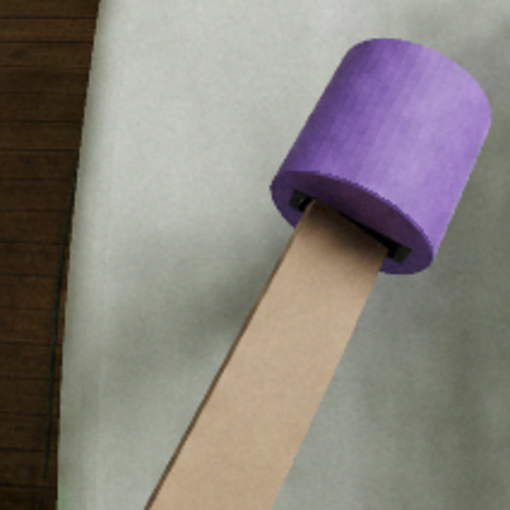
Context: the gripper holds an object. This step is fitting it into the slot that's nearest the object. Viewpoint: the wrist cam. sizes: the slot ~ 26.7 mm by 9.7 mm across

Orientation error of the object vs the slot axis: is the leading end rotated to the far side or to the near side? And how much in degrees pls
far side, 12°
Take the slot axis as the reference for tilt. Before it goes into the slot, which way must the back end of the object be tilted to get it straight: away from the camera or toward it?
The back end must be tilted 12° away from the camera.
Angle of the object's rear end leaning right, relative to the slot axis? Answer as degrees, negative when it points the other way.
1
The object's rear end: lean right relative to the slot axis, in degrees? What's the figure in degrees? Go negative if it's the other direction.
1
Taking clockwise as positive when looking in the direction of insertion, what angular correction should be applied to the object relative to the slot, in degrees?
-14°
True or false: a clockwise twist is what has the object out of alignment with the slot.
True
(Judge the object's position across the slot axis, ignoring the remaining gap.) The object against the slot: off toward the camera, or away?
toward the camera
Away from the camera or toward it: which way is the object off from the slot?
toward
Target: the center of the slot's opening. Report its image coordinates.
[349, 227]
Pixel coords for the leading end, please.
[348, 227]
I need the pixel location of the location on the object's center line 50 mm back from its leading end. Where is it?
[261, 404]
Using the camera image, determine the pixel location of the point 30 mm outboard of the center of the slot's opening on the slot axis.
[295, 333]
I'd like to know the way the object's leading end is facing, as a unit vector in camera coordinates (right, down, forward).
[0.39, -0.74, 0.55]
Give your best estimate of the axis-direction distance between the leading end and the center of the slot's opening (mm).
1.4 mm
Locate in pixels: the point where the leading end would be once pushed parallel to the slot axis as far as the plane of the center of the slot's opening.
[350, 222]
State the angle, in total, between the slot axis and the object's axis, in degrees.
12°
